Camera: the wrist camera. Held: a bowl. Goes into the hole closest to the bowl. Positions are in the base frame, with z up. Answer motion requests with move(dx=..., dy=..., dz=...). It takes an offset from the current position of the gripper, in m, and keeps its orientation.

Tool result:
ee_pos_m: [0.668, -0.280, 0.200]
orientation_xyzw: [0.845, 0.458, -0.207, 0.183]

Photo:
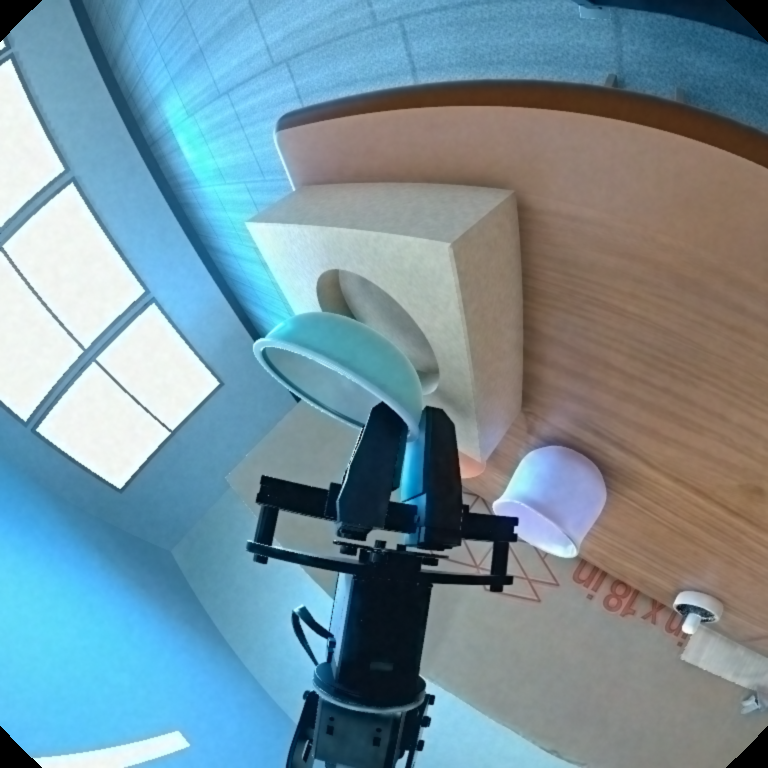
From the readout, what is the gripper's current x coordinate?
0.668
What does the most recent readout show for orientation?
[0.845, 0.458, -0.207, 0.183]
